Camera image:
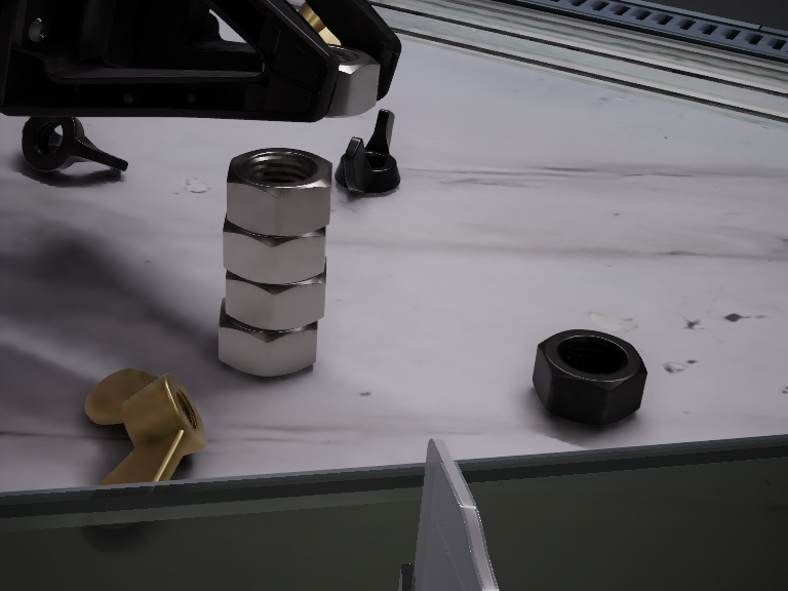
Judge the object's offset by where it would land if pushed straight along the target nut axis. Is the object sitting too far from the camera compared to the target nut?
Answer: Yes
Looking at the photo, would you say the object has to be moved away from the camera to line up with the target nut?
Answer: No
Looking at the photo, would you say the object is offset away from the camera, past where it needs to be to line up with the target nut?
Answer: Yes
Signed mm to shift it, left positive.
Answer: 7.8 mm
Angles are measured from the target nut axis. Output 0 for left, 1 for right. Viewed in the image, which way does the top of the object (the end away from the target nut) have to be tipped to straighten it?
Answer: 0
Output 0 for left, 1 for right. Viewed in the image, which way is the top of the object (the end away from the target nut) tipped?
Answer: 1
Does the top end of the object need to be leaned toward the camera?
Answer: Yes
